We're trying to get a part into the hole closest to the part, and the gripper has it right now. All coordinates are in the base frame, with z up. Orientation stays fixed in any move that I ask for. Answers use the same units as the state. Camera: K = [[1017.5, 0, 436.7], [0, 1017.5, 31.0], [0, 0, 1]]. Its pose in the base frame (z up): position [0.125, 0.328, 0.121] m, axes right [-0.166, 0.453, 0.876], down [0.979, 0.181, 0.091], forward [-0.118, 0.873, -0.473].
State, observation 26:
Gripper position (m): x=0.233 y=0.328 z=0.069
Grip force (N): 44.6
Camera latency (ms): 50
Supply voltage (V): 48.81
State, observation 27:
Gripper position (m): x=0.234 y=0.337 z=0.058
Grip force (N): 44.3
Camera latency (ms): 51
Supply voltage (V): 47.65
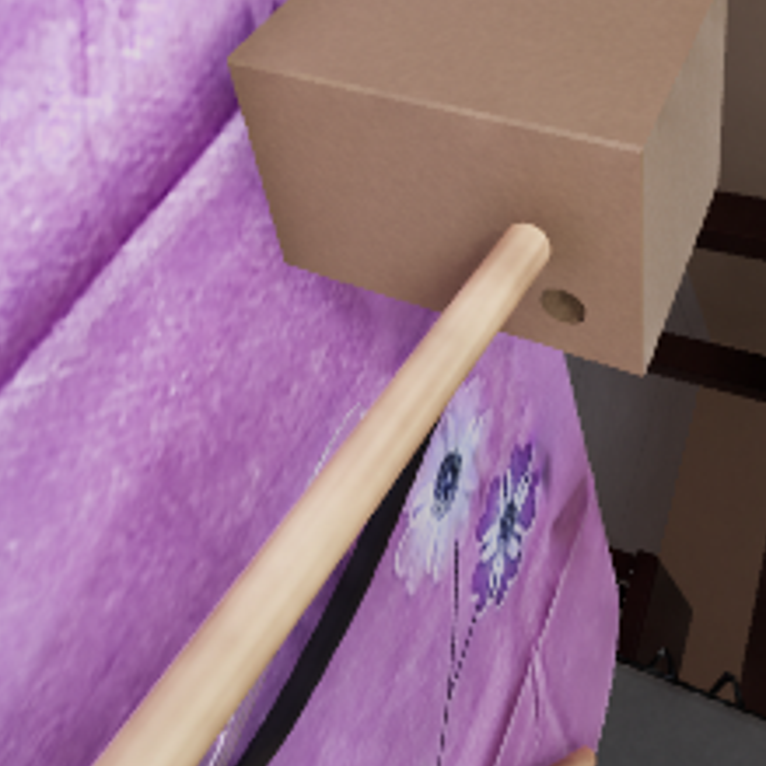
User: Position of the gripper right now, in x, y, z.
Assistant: x=0.234 y=0.337 z=0.058
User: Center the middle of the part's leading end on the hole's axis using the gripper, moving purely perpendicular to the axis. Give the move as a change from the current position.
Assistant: x=0.014 y=0.013 z=0.001
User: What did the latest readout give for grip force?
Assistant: 44.3 N
